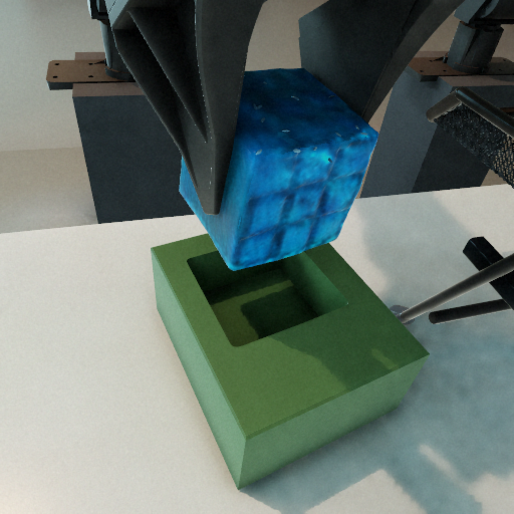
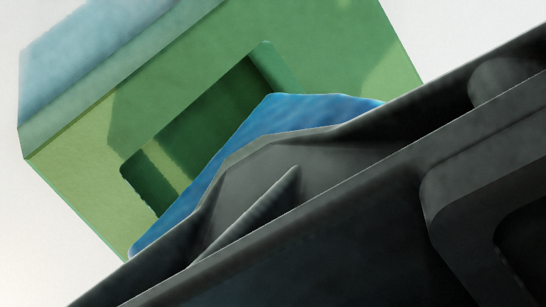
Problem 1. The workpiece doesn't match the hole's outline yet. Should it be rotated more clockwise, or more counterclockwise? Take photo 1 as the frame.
It should be rotated more clockwise.
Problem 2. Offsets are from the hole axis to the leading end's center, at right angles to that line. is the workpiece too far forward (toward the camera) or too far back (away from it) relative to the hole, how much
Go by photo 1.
too far back, 10.3 mm
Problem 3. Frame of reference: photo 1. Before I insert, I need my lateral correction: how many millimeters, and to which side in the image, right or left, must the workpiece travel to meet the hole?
7.8 mm, right
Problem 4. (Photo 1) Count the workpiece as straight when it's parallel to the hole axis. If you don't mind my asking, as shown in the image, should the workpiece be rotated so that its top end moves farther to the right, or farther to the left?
Its top end should move 6° farther to the left.
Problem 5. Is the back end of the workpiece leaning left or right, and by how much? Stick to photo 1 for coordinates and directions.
Right, 6°
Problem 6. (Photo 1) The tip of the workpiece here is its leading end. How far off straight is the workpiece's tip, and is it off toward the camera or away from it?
4°, away from the camera
